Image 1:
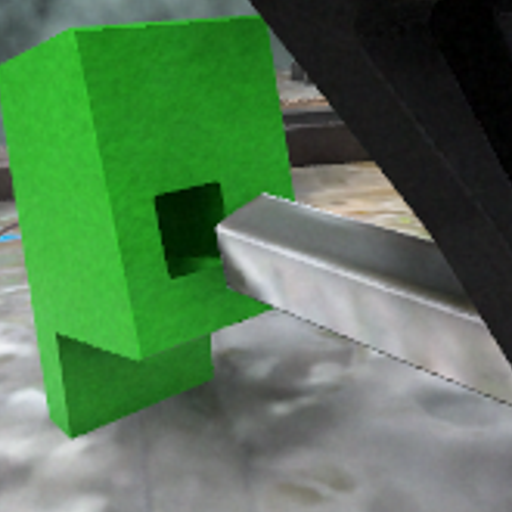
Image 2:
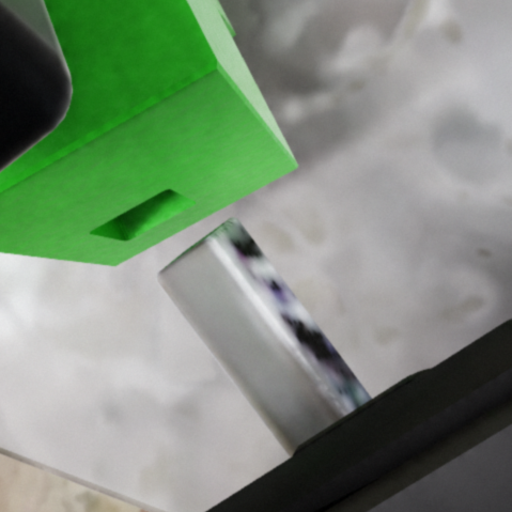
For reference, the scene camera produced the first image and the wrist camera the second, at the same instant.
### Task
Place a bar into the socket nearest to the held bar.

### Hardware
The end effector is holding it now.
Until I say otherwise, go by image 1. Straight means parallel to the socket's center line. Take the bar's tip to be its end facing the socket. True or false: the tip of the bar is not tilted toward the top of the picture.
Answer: False
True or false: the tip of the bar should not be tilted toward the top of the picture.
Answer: True
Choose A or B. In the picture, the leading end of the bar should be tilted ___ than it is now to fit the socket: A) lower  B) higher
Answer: A
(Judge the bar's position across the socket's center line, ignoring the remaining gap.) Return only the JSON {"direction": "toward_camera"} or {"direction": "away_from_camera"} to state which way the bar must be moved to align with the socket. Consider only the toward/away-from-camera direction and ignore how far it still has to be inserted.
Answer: {"direction": "toward_camera"}
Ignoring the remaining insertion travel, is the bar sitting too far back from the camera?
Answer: Yes.
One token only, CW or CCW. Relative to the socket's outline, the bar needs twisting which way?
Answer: CW
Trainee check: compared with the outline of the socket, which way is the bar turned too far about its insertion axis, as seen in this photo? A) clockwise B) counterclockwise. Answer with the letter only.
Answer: B
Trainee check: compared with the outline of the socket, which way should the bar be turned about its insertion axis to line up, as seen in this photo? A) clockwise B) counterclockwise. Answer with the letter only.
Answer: A
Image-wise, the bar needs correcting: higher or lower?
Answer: Higher
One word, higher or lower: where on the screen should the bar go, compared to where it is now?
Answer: higher
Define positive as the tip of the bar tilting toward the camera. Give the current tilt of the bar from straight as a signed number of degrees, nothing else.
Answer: 12
